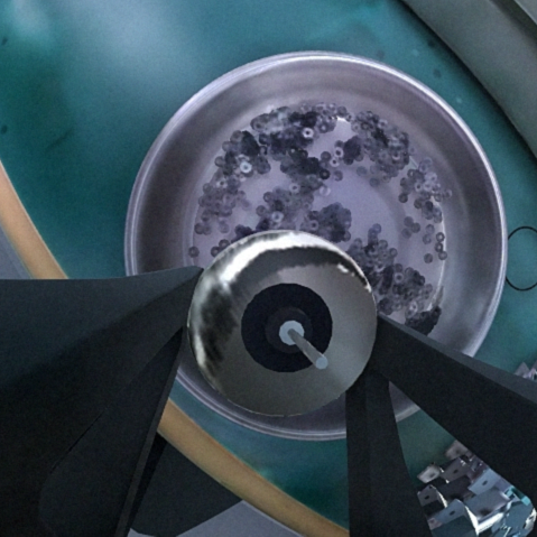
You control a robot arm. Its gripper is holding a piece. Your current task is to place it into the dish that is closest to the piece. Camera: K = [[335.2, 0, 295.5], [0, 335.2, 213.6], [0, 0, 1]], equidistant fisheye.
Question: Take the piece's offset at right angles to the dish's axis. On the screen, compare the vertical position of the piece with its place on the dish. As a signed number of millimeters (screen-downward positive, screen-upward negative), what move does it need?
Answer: -15.9 mm
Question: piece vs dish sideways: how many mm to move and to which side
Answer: 19.7 mm, right
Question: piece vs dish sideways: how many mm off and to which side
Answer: 19.7 mm, left
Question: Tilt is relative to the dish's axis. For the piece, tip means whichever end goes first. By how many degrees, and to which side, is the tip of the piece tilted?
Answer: 4° to the left
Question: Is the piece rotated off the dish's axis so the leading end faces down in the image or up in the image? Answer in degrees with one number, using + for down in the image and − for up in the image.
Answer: 5
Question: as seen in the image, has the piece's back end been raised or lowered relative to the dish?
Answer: it's been raised.
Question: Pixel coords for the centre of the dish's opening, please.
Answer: (340, 246)
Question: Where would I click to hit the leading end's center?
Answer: (283, 324)
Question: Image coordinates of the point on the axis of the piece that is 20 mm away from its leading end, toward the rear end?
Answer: (302, 343)
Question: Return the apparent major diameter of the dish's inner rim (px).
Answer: 372
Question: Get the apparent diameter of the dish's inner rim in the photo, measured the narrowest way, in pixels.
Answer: 363
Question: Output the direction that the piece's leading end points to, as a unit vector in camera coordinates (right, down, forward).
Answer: [-0.18, 0.18, 0.97]
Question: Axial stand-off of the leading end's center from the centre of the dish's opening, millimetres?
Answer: Hard to tell when looking along the axis: about 26 to 37 mm. A look from the side would help.
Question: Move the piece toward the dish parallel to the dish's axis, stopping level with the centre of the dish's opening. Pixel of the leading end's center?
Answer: (275, 300)
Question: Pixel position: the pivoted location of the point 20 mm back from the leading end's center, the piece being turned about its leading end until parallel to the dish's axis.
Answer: (294, 355)
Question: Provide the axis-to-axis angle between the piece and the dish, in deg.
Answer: 6
